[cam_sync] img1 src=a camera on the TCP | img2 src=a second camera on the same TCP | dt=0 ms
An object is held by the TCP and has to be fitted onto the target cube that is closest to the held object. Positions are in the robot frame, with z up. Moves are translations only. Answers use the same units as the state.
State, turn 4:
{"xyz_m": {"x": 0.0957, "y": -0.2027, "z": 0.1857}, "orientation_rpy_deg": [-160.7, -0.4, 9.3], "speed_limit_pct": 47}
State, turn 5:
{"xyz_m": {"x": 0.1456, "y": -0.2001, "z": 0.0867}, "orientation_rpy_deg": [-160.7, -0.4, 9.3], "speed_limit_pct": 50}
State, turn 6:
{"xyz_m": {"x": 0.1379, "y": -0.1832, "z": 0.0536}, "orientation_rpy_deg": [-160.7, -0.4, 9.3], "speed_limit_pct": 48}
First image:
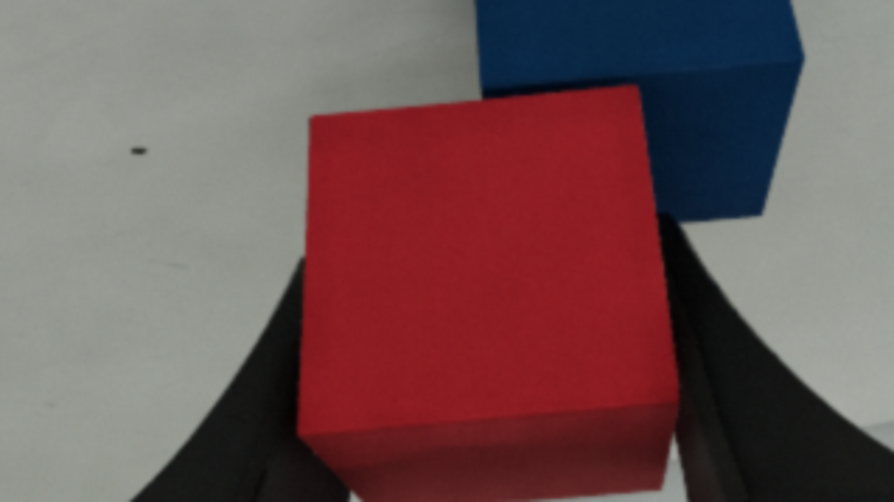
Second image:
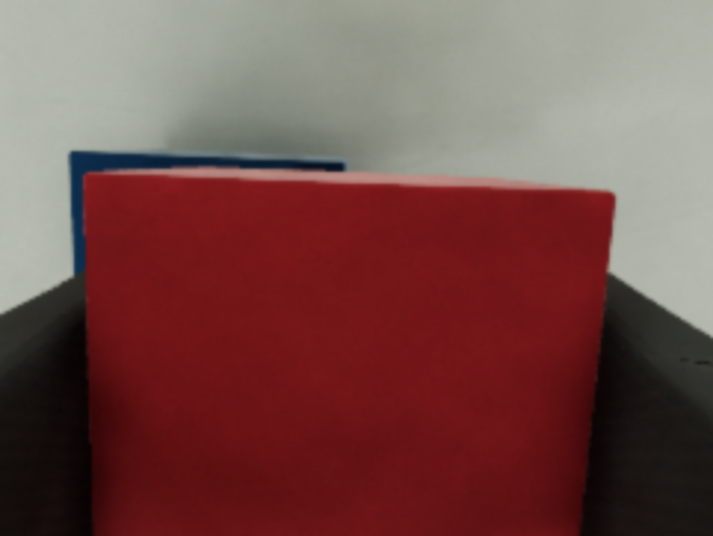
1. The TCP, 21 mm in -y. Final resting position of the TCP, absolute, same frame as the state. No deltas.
{"x": 0.1379, "y": -0.2042, "z": 0.0536}

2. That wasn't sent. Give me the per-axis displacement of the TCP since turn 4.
{"x": 0.0422, "y": 0.0195, "z": -0.1321}

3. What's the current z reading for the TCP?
0.0536 m

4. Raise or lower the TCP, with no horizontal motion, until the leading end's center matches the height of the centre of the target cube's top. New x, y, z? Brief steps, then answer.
Now at {"x": 0.1379, "y": -0.1832, "z": 0.0536}
Move by {"x": 0.0000, "y": 0.0000, "z": -0.0017}
x: 0.1379 + 0.0000 = 0.1379
y: -0.1832 + 0.0000 = -0.1832
z: 0.0536 - 0.0017 = 0.0519
Answer: {"x": 0.1379, "y": -0.1832, "z": 0.0519}
